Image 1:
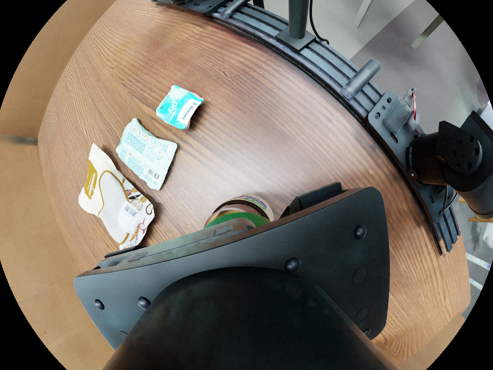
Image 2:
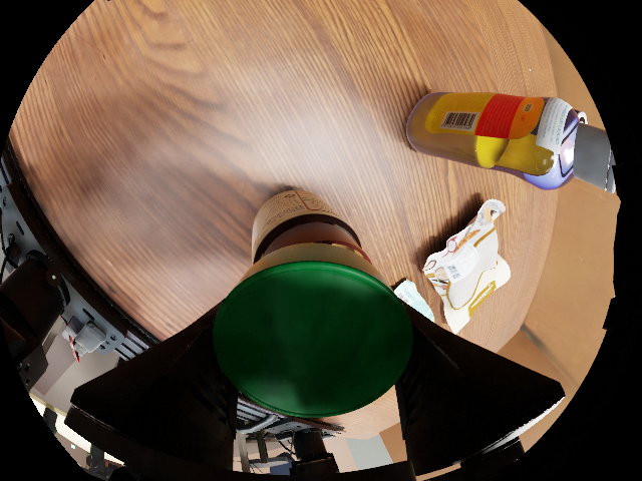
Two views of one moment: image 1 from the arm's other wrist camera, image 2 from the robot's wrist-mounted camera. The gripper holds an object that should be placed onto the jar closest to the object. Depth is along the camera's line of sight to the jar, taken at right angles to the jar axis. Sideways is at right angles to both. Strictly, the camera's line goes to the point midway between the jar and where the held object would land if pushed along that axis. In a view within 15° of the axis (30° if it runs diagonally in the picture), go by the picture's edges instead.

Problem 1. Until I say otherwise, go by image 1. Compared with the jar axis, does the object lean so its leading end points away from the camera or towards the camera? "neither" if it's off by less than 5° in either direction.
neither

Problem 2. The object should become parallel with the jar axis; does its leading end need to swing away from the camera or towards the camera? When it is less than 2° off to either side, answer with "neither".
neither
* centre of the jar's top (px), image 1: [233, 240]
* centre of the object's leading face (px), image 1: [239, 253]
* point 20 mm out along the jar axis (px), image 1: [227, 249]
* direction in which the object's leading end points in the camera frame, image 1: [-0.15, -0.25, 0.96]
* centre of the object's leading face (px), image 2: [313, 324]
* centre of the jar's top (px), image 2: [321, 293]
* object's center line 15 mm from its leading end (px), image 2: [312, 346]
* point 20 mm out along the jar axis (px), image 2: [333, 321]
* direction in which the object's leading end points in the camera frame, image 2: [-0.02, -0.18, 0.98]
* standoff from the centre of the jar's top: 23 mm
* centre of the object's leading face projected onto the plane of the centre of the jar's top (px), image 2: [301, 290]
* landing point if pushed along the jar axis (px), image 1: [245, 242]
